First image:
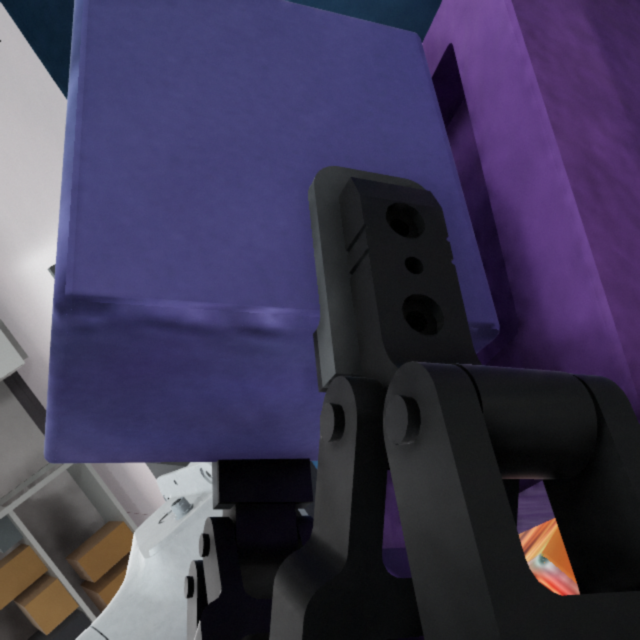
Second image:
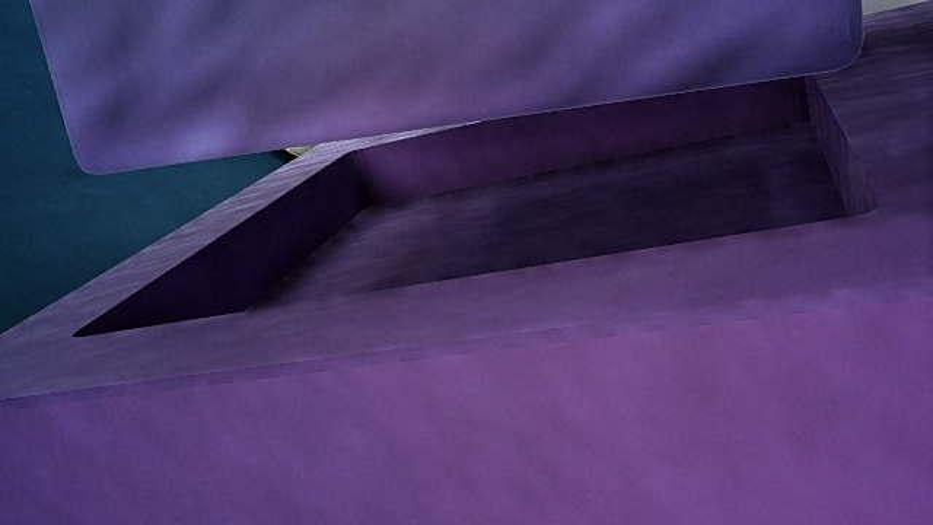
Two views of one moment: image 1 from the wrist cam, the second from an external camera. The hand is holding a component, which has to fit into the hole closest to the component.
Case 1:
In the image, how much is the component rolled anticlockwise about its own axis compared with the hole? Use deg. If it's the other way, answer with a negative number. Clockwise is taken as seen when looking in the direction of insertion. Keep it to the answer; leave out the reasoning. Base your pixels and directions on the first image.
-1

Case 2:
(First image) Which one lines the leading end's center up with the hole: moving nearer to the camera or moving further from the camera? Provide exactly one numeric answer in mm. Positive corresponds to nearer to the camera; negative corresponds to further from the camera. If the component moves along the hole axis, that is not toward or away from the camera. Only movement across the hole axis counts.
-4.5

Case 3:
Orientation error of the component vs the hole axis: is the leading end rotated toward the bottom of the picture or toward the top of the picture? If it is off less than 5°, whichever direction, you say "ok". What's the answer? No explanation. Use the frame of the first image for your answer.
ok

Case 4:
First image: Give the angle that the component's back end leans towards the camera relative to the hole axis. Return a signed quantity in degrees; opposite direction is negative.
6
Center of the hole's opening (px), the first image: (410, 267)
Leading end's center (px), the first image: (383, 263)
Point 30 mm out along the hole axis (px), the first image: (289, 253)
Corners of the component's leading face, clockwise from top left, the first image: (425, 33), (509, 335), (347, 461), (313, 224)
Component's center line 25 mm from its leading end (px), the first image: (280, 252)
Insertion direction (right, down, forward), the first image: [0.96, 0.09, 0.26]
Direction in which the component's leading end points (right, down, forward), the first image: [0.93, 0.06, 0.37]
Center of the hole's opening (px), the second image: (499, 168)
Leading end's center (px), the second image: (508, 88)
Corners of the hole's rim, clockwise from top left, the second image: (63, 339), (348, 151), (799, 49), (885, 211)
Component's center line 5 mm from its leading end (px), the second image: (501, 47)
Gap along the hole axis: 8.7 mm
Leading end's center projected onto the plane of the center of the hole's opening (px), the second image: (525, 156)
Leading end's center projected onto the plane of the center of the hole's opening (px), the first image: (417, 267)

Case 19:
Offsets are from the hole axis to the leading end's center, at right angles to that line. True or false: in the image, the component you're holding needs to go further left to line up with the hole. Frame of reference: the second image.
True

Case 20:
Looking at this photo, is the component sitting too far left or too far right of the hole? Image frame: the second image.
It's sitting too far right.
